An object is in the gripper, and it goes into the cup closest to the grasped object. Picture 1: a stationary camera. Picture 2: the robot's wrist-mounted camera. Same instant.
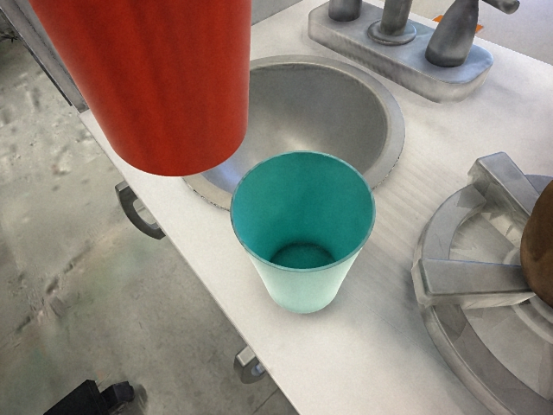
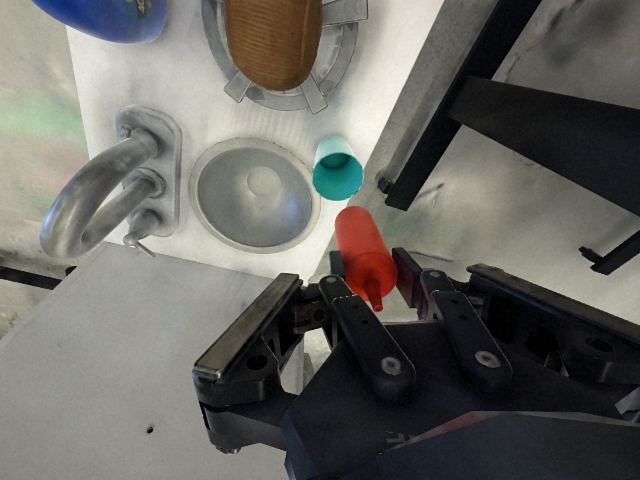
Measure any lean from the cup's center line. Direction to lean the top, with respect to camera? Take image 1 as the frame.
Away from the camera.
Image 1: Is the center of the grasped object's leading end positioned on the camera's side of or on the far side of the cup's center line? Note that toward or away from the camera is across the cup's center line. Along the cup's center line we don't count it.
Far side
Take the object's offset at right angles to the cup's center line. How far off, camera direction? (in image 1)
9.2 mm too far from the camera.
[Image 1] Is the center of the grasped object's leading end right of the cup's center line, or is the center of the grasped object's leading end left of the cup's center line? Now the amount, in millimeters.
Left, 29.2 mm
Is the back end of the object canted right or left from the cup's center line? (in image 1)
Right
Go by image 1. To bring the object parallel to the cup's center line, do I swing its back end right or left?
Left
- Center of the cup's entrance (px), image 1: (301, 203)
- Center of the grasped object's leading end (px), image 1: (180, 124)
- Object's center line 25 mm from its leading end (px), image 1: (157, 27)
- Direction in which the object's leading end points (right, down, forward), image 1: [-0.10, 0.48, 0.87]
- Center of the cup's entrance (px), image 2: (337, 178)
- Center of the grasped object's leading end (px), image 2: (353, 223)
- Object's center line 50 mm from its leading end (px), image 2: (361, 250)
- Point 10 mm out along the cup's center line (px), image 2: (338, 182)
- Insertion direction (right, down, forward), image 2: [-0.02, -0.61, 0.79]
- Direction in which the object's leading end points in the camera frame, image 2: [0.00, -0.45, 0.89]
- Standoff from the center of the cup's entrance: 34.5 mm
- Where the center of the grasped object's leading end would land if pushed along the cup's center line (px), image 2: (349, 204)
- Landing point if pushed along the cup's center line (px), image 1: (213, 200)
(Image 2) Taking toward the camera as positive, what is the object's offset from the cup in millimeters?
-30.0 mm
